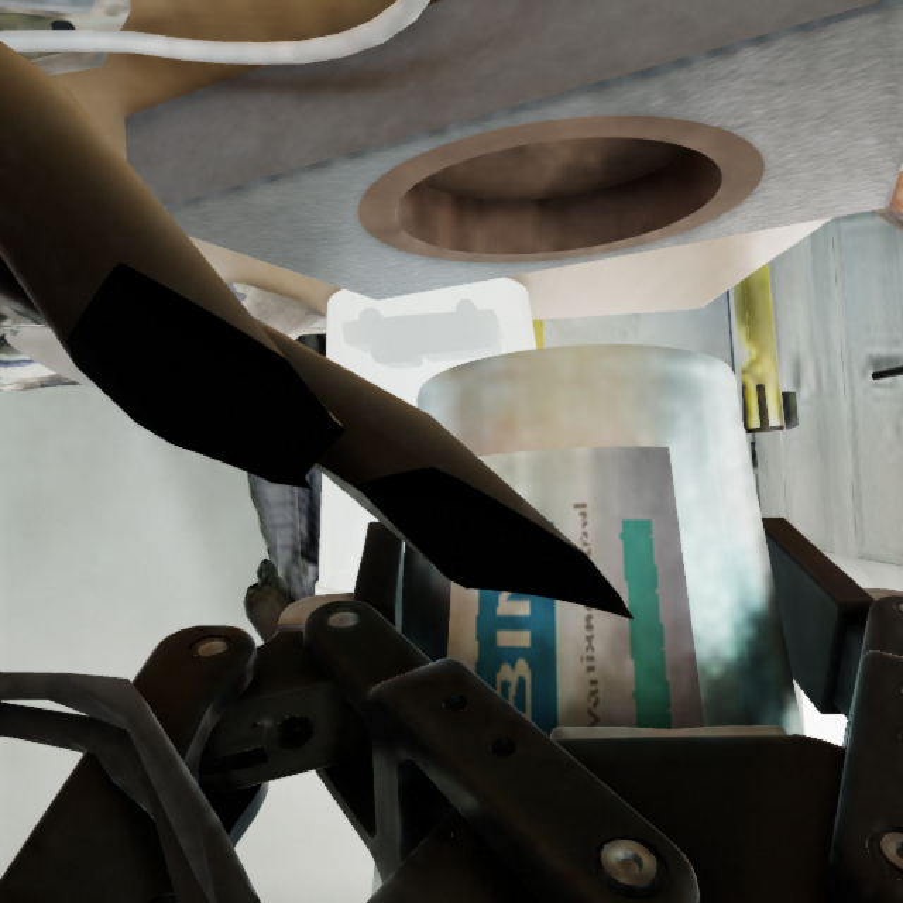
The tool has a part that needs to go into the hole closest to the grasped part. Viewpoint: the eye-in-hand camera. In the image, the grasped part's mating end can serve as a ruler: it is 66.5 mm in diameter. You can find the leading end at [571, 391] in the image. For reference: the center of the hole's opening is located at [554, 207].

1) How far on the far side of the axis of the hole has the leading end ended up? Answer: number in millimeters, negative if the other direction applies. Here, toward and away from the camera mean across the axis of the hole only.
-1.0
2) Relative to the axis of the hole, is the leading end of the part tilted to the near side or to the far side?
far side
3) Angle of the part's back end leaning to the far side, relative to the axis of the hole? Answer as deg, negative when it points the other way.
-9
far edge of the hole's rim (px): [557, 252]
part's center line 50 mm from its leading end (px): [583, 636]
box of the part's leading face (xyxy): [416, 342, 734, 424]
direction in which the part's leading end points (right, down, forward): [-0.02, -0.98, 0.18]
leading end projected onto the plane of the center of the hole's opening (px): [558, 205]
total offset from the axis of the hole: 1.4 mm
